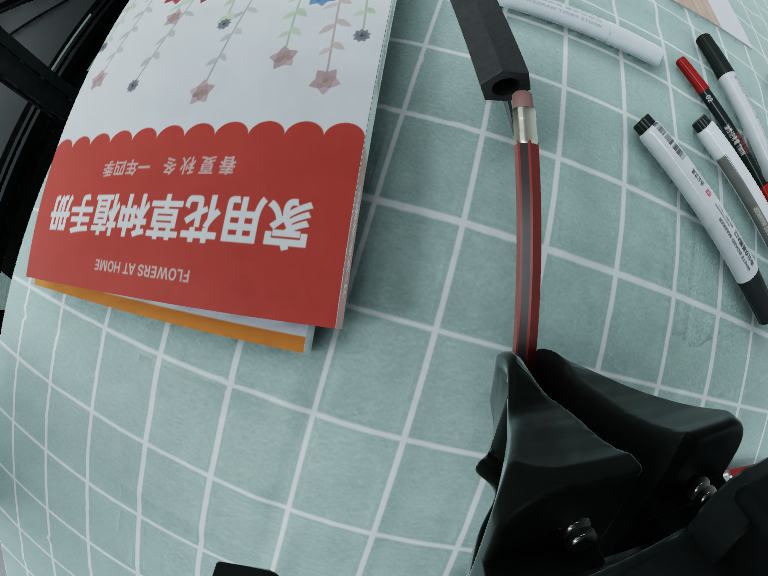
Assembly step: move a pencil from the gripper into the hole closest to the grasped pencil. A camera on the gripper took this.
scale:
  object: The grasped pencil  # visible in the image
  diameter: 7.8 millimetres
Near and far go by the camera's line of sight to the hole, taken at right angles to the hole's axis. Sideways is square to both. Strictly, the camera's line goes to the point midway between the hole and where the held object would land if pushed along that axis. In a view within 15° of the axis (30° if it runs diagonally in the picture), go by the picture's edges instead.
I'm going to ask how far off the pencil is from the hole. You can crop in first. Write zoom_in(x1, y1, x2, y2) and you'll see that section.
zoom_in(450, 40, 600, 190)
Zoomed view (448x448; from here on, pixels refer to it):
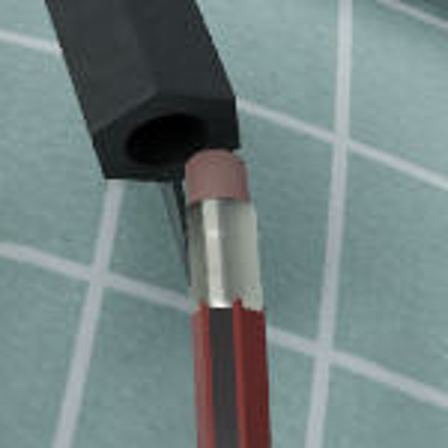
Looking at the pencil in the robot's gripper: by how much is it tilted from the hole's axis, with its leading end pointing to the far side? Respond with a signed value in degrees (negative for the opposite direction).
-9
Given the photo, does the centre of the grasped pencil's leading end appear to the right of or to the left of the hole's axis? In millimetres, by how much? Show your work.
Leading end at (215, 159), hole at (168, 140)
Gap along the axis ≈ 3.6 mm
Pushed straight in, it lands at (205, 133)
Its miss has a component of 38.1 px right
Scale that way ≈ 8.91 px/mm
Offset = 38.1 / 8.91 = 4.3 mm
So: right, 4.3 mm
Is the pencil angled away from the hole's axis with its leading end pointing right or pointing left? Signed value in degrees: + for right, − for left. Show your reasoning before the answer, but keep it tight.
Leading end at (215, 159)
30 mm back along its center line: (233, 427)
If it were straight, that would be at (292, 408)
The difference has a component of 62.9 px left
At about 9.63 px/mm, that's 62.9 / 9.63 = 6.5 mm
Its rear end leans asin(6.5 / 30) = 13° that way, so its leading end points right
So: 13
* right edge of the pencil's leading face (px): (246, 157)
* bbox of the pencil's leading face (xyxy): [184, 146, 246, 170]
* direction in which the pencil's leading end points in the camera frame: [-0.01, -0.99, -0.12]
